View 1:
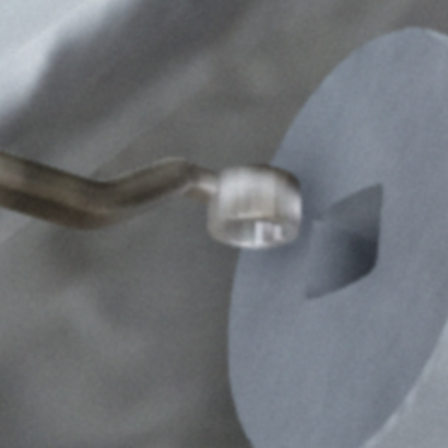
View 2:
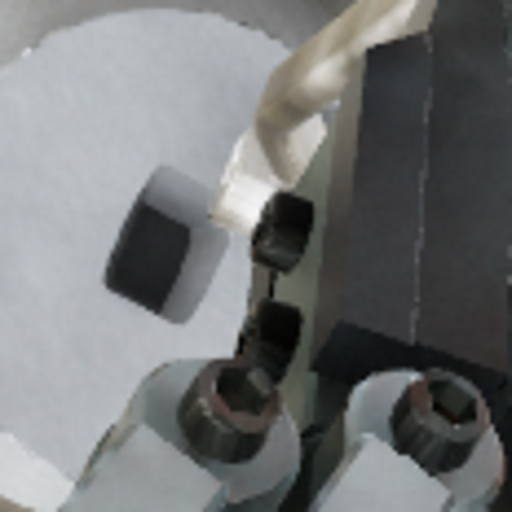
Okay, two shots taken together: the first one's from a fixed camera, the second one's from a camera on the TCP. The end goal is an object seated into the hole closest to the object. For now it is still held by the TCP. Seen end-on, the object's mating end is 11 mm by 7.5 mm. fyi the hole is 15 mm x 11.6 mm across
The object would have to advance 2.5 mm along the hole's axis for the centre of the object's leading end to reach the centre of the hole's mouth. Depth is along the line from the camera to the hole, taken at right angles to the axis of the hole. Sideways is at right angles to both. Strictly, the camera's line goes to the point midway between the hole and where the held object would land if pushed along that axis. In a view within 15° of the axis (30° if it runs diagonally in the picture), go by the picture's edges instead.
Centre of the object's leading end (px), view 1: [296, 217]
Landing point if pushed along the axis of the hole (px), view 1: [314, 223]
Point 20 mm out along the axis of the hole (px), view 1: [194, 188]
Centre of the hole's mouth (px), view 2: [172, 244]

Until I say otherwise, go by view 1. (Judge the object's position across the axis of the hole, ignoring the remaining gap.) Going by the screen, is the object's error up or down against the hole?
The error is up on the screen.

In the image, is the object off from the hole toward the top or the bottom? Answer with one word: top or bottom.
top
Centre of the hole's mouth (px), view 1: [343, 242]

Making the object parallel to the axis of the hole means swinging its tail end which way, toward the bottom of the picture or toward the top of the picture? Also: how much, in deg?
Up, 3°

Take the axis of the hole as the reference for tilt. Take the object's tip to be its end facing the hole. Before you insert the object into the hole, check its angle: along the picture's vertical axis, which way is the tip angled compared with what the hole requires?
Up

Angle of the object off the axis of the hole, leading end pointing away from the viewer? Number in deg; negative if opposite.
-4
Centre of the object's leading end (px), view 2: [241, 199]
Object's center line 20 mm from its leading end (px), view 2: [306, 151]
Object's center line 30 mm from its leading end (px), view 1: [65, 146]
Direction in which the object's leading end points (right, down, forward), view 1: [0.90, 0.32, 0.29]
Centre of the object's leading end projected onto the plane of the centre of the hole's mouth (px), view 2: [234, 203]

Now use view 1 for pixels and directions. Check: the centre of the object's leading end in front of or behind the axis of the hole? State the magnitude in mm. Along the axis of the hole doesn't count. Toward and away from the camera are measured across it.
Behind, 8.4 mm

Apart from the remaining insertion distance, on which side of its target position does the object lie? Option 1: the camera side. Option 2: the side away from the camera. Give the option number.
2
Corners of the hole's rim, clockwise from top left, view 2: [155, 158], [246, 207], [188, 332], [95, 282]

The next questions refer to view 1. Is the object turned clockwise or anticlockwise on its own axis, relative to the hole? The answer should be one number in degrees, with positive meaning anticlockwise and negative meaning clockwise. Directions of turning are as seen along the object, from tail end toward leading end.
1
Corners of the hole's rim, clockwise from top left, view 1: [314, 213], [384, 177], [375, 273], [303, 304]

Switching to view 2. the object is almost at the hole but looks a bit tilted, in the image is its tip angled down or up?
its tip is angled down.

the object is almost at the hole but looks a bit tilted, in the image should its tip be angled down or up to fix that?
its tip should be angled up.
